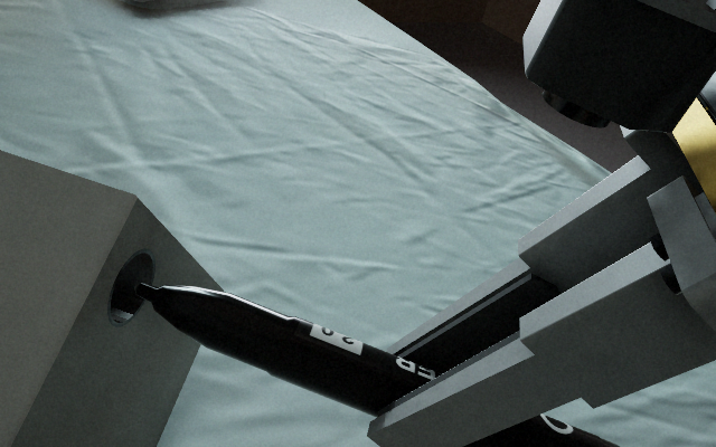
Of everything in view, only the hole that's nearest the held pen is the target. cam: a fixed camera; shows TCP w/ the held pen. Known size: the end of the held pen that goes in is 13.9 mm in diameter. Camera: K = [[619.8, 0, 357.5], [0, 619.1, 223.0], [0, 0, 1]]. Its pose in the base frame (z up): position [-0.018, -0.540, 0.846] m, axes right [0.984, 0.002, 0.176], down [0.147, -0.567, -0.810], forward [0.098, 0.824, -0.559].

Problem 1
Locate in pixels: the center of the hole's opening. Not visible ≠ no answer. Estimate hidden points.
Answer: (132, 287)

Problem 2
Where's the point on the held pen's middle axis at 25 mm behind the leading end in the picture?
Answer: (231, 325)

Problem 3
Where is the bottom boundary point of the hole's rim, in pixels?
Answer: (117, 322)

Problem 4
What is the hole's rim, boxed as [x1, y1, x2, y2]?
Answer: [110, 252, 153, 323]

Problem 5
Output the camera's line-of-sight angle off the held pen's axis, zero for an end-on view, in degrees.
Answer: 75

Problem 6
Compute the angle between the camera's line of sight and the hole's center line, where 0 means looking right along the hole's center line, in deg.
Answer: 65

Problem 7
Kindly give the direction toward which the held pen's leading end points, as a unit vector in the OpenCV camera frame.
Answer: [-0.93, -0.37, -0.02]

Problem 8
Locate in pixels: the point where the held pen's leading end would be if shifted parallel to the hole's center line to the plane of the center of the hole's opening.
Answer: (133, 286)

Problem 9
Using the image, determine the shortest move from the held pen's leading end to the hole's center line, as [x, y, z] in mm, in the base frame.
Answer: [0.0, -0.1, -0.4]

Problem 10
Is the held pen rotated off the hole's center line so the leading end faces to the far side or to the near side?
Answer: Near side

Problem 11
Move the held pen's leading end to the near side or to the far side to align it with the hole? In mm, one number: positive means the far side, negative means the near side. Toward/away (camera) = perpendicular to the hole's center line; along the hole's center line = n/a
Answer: 0.2

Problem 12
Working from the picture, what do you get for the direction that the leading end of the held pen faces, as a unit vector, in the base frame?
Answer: [-0.97, 0.19, 0.15]

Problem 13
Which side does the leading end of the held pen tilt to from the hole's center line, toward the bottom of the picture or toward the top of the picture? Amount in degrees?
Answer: 2 deg up
